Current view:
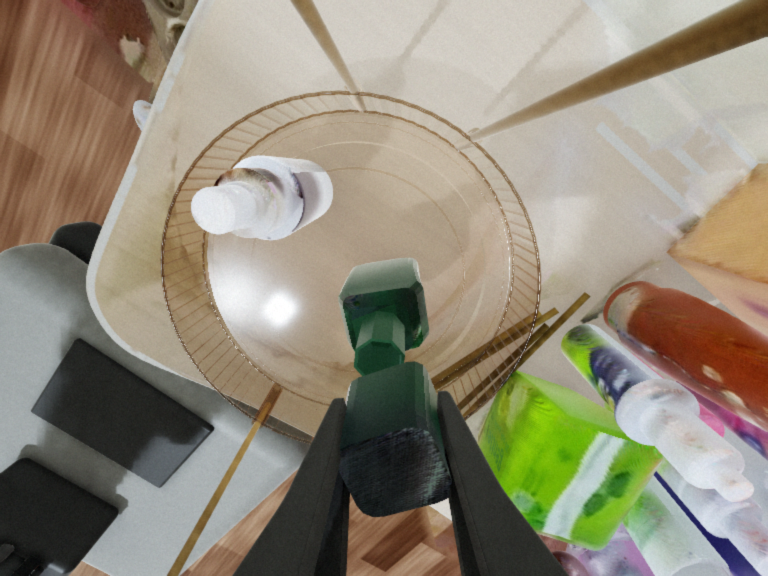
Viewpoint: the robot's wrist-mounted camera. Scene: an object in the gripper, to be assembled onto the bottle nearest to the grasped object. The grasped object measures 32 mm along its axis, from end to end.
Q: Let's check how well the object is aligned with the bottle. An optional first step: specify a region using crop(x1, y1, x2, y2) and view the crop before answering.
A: crop(260, 280, 480, 500)
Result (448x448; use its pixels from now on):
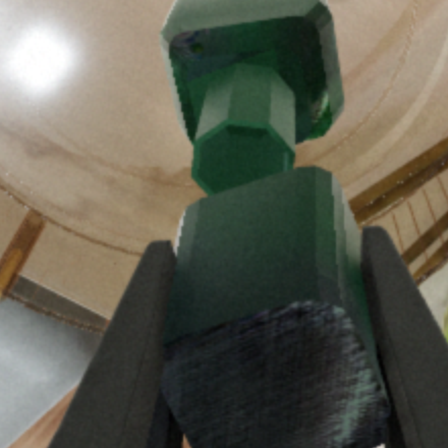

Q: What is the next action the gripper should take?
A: Swing the object's tail end 4° away from the camera, pivoting on its leading end. Shift the object 0.0079 m left. Then push it straight on.

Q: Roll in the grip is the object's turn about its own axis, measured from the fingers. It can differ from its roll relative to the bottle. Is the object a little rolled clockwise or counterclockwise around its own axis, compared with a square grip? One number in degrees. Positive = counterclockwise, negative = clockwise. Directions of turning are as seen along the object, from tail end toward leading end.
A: 16

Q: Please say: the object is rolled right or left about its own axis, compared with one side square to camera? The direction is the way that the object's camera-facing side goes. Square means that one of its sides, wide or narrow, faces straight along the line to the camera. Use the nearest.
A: left

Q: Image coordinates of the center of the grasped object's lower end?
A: [277, 250]

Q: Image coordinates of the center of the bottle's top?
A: [242, 165]

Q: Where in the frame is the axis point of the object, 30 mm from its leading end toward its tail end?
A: [273, 383]

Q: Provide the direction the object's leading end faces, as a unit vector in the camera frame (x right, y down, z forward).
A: [0.05, -0.27, 0.96]

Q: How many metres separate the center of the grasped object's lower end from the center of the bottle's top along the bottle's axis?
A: 0.0282 m

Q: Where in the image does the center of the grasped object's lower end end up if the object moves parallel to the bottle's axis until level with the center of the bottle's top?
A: [279, 164]

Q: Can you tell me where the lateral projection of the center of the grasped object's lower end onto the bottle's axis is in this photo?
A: [233, 251]

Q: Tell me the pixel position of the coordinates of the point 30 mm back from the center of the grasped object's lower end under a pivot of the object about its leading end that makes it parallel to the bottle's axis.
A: [275, 395]
